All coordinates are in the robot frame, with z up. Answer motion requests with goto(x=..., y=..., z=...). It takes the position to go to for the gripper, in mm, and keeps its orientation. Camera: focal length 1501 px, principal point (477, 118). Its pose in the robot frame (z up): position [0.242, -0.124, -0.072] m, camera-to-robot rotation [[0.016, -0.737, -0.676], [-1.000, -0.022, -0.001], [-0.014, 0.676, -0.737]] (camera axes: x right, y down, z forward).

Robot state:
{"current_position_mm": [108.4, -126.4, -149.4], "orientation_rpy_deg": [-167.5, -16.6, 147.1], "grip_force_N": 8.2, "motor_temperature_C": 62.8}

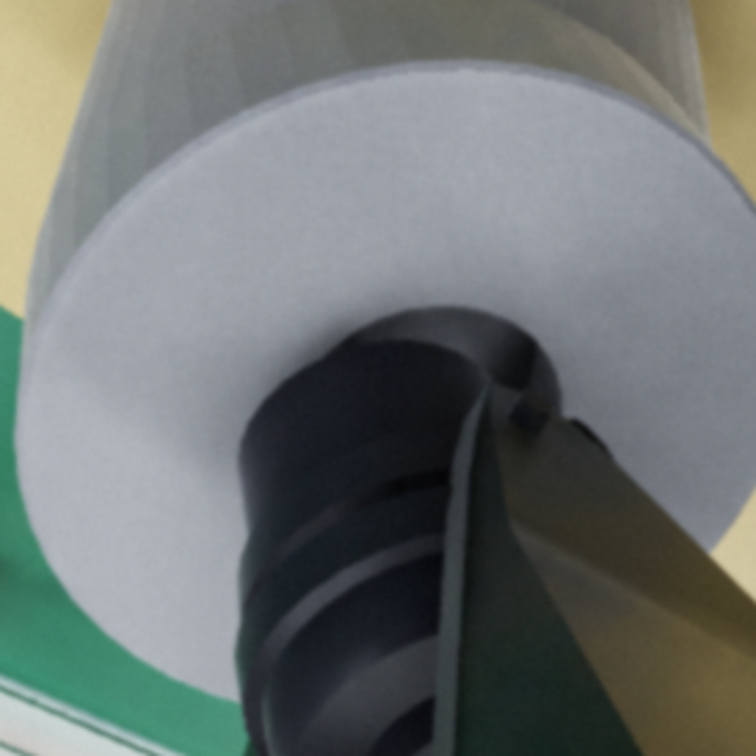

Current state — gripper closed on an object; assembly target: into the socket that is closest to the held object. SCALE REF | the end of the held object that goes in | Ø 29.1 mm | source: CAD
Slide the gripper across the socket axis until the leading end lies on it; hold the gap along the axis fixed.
goto(x=107.1, y=-132.6, z=-150.5)
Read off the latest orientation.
[-167.5, -16.6, 147.1]
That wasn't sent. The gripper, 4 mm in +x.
goto(x=112.4, y=-126.4, z=-149.4)
